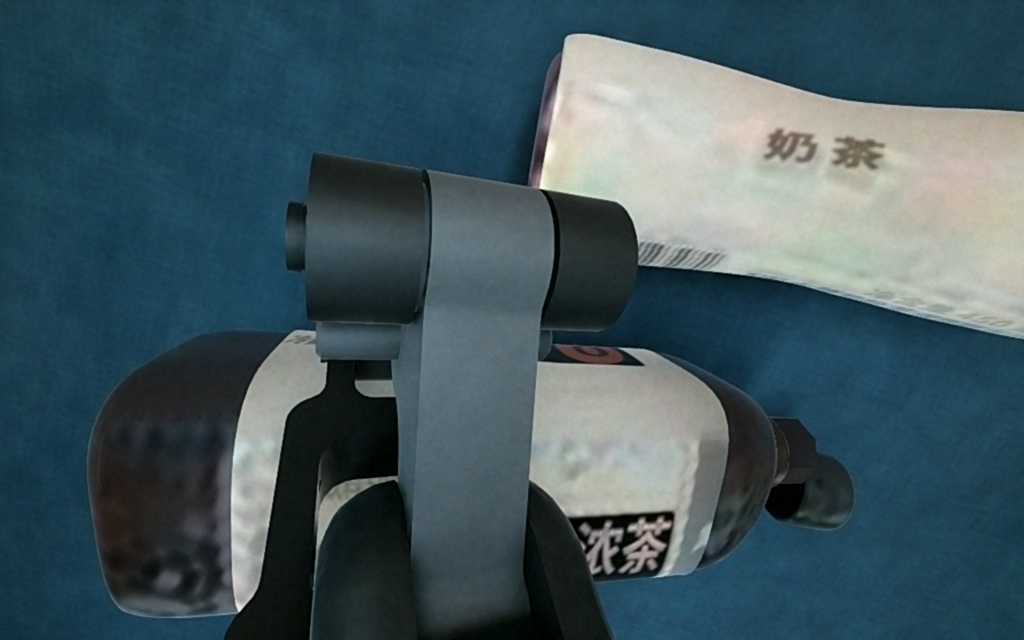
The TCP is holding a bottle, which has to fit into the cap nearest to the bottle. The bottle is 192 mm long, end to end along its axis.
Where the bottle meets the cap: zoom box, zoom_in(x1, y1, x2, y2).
zoom_in(530, 210, 920, 600)
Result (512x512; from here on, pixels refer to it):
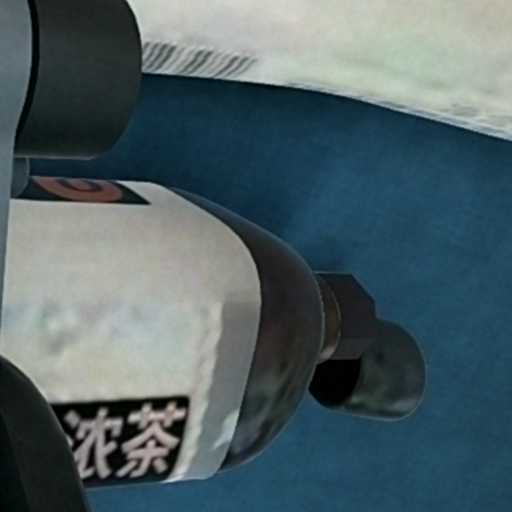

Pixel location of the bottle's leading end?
(339, 313)

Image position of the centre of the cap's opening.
(329, 356)

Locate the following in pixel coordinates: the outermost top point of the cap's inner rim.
(332, 312)

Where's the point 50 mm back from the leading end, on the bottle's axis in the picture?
(174, 314)

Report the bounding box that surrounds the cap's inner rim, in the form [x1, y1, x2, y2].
[302, 312, 359, 402]

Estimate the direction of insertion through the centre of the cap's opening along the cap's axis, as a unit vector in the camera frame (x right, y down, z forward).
[0.98, 0.21, 0.00]

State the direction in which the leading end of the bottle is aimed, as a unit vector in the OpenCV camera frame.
[0.97, 0.06, 0.24]

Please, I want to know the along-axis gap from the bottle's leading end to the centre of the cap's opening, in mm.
4.6 mm

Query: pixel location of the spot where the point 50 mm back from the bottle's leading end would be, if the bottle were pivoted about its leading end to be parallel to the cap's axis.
(157, 274)

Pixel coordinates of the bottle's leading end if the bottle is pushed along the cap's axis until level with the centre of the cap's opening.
(356, 317)

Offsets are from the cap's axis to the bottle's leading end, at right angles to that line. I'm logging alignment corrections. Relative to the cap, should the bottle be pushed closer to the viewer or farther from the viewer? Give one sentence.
It should be pushed farther from the viewer.

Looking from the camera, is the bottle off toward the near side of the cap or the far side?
Near side

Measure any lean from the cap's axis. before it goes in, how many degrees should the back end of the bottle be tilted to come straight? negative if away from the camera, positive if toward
-12°

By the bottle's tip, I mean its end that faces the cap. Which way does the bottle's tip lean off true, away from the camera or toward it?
Away

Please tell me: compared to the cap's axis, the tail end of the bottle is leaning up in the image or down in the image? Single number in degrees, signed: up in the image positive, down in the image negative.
-11

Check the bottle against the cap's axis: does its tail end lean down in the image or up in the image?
Down

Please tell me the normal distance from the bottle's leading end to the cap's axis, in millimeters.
15.3 mm
